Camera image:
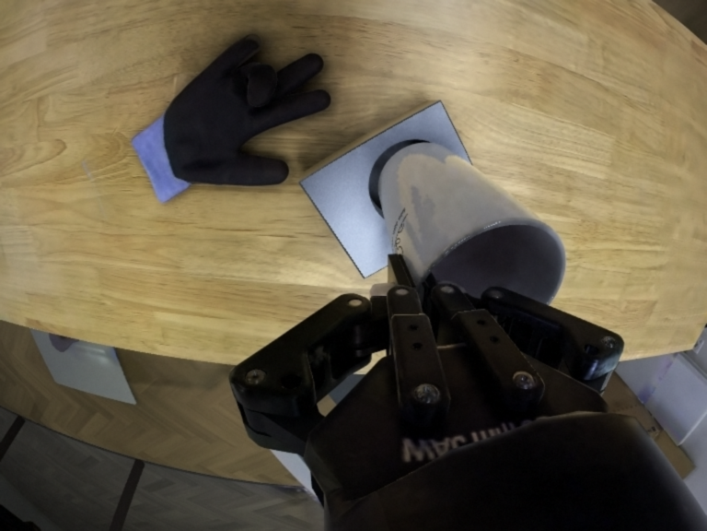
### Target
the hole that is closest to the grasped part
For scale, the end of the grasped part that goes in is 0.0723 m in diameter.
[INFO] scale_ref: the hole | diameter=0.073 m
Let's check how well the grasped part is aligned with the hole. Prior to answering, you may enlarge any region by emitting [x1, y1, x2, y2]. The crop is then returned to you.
[300, 90, 580, 370]
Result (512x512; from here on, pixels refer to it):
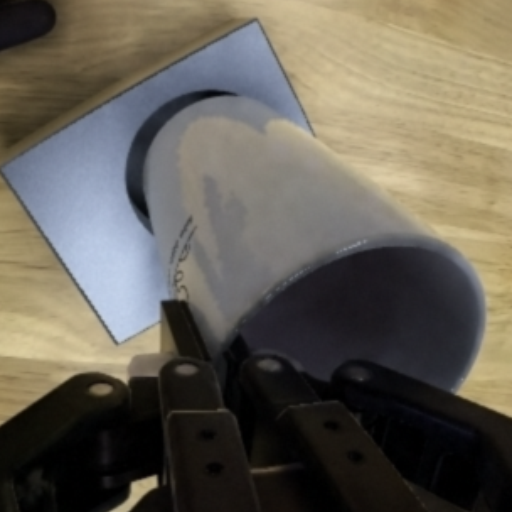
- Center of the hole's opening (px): (209, 174)
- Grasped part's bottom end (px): (222, 171)
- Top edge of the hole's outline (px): (214, 90)
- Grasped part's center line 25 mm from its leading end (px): (240, 198)
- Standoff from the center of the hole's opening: 6.9 mm
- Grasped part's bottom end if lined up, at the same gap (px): (213, 178)

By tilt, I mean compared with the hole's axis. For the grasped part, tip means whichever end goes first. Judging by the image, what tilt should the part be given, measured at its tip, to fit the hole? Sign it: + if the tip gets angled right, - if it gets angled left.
4°

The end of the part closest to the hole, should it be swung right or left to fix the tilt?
It should be swung right.

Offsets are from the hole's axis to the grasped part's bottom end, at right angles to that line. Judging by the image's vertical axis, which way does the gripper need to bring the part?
Down

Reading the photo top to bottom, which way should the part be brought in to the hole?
Toward the bottom

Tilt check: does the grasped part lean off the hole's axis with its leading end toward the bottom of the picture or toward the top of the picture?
Up

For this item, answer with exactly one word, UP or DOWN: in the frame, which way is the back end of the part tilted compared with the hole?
DOWN
